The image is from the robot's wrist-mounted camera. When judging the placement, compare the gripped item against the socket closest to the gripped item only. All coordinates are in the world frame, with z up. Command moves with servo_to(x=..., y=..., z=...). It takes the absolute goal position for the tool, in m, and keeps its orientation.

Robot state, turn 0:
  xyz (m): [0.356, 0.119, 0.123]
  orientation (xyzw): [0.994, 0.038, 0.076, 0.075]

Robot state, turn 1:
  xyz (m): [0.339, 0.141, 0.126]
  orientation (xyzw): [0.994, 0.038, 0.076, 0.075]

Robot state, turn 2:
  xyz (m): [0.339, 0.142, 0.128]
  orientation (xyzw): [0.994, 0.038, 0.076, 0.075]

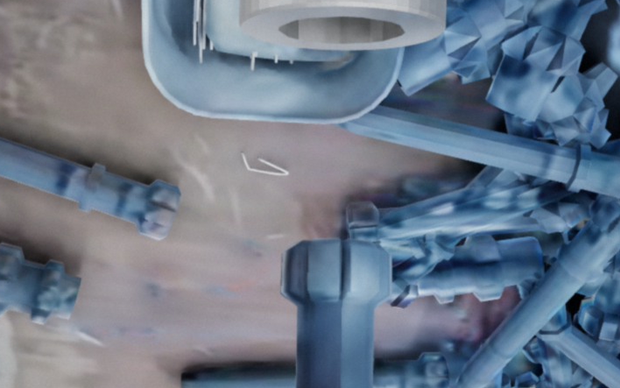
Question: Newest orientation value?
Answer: [0.994, 0.038, 0.076, 0.075]

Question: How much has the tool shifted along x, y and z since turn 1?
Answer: [0.000, 0.001, 0.002]
